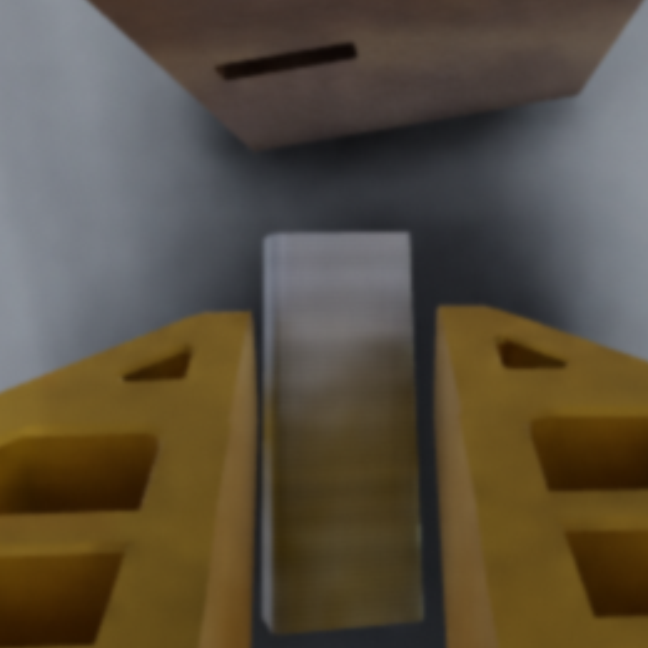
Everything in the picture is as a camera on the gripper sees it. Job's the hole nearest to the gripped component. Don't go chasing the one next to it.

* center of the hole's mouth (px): [287, 61]
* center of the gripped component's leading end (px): [336, 235]
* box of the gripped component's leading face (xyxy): [263, 232, 411, 238]
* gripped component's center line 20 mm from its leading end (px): [340, 469]
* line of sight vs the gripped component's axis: 86°
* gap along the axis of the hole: 17.1 mm
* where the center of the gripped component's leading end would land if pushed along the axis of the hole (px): [310, 59]
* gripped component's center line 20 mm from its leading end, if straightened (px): [371, 466]
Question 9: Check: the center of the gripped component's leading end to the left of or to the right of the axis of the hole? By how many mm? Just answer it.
2.2 mm right
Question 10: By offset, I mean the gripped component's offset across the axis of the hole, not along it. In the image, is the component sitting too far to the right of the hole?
Yes
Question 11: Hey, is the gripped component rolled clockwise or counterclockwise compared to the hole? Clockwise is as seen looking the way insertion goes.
clockwise
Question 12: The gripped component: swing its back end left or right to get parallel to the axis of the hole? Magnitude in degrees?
8° right
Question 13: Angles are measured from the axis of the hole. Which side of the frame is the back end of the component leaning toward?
Left
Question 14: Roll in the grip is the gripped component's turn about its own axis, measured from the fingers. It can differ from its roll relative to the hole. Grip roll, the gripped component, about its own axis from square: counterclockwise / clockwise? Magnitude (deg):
12° clockwise
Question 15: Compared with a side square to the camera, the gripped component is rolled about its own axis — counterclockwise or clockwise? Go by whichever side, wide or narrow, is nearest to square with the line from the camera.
clockwise
